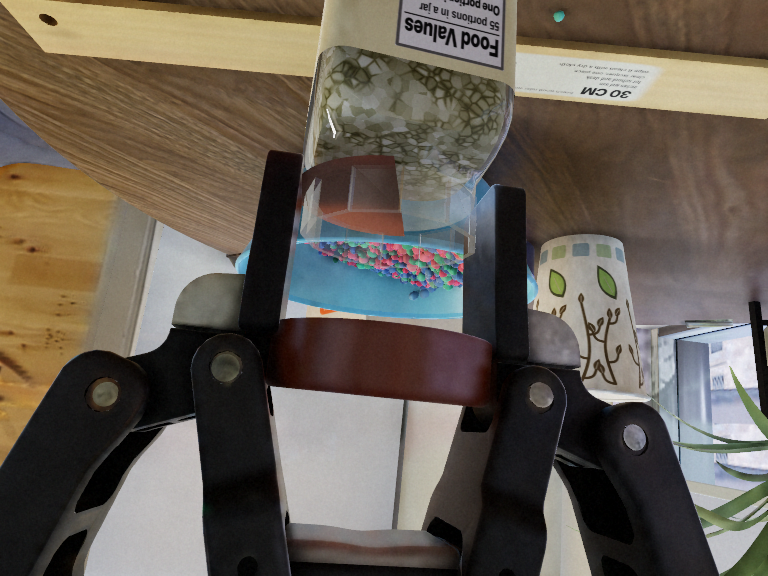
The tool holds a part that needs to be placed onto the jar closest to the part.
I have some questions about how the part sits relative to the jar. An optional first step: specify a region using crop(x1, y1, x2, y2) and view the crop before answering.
crop(230, 120, 560, 450)
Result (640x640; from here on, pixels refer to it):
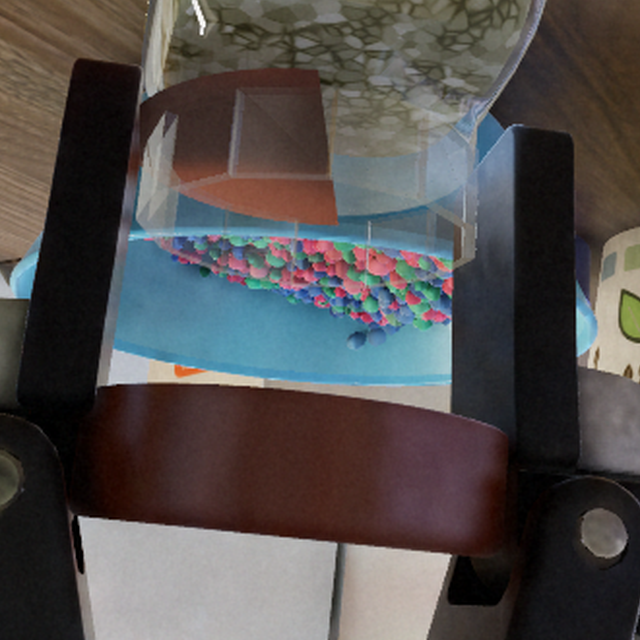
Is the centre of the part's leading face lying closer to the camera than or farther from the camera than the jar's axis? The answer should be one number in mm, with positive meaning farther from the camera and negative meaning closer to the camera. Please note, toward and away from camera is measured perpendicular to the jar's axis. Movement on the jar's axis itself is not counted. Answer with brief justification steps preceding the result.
Leading end at (293, 419), jar at (308, 239)
Gap along the axis ≈ 21.3 mm
Pushed straight on, it lands at (309, 229)
Its miss has a component of 10.0 px closer to the camera
Scale that way ≈ 2.95 px/mm
Offset = 10.0 / 2.95 = 3.4 mm
=> -3.4
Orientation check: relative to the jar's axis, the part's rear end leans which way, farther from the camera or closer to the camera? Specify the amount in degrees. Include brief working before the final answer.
If it were straight, the part would be seen about 81° from end-on
It's seen about 83° from end-on
Its rear end leans 83 - 81 = 2° farther from the camera, so its leading end points closer to the camera
=> 2° farther
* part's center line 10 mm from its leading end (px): (283, 514)
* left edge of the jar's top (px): (139, 224)
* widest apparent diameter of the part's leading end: 430 px
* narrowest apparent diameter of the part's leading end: 50 px
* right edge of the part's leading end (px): (504, 439)
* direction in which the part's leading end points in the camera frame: [0.09, -0.97, 0.21]
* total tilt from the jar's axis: 2°
